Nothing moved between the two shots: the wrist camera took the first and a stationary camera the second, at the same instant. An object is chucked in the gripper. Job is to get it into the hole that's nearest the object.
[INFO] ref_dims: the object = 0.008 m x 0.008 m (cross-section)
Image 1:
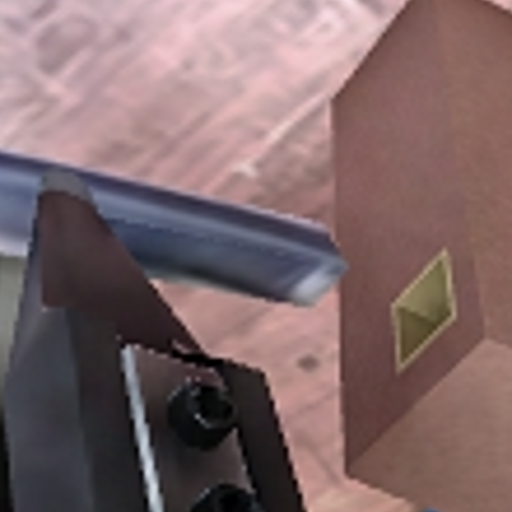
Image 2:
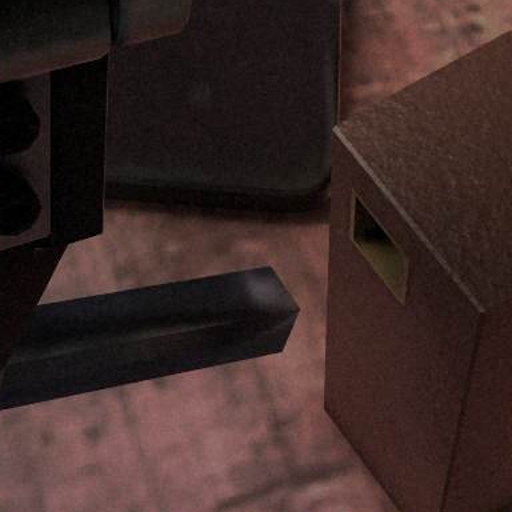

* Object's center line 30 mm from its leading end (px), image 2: [63, 349]
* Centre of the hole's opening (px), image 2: [378, 248]
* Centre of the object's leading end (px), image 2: [276, 308]
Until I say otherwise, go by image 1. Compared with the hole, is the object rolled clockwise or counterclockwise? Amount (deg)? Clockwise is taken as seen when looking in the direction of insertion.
Counterclockwise, 7°
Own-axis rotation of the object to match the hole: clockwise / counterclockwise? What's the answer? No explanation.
Clockwise
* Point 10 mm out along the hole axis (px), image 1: [359, 282]
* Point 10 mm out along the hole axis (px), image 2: [315, 284]
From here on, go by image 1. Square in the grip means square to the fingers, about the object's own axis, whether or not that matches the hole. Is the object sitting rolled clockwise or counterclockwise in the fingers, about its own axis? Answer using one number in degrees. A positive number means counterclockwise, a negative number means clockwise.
-1
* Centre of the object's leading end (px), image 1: [318, 265]
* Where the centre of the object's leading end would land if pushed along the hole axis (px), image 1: [421, 311]
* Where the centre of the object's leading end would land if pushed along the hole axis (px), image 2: [379, 249]
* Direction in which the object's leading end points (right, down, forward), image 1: [0.79, 0.18, 0.58]
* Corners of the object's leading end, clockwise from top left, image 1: [323, 223], [349, 267], [312, 308], [288, 264]
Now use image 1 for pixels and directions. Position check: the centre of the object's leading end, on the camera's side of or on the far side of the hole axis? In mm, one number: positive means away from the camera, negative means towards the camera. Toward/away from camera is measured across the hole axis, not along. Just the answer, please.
0
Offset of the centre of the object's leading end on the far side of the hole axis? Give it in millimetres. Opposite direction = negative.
0
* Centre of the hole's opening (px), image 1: [422, 309]
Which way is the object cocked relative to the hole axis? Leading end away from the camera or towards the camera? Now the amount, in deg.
Away, 23°
